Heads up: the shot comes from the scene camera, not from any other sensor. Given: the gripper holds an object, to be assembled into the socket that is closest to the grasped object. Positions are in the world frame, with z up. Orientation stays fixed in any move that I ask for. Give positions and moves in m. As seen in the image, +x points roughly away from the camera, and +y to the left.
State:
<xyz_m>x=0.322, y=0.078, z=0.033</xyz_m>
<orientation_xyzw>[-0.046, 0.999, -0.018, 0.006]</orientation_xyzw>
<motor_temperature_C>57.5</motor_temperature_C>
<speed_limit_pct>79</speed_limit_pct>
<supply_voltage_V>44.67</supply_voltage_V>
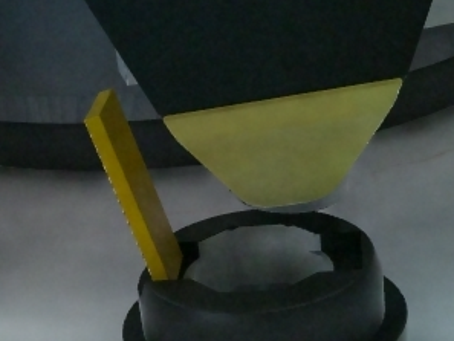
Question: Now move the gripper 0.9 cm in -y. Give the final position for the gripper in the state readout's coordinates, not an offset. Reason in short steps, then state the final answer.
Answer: Now at x=0.322, y=0.078, z=0.033
Move by x=0.000, y=-0.009, z=0.000
x: 0.322 + 0.000 = 0.322
y: 0.078 - 0.009 = 0.069
z: 0.033 + 0.000 = 0.033
So: x=0.322, y=0.069, z=0.033
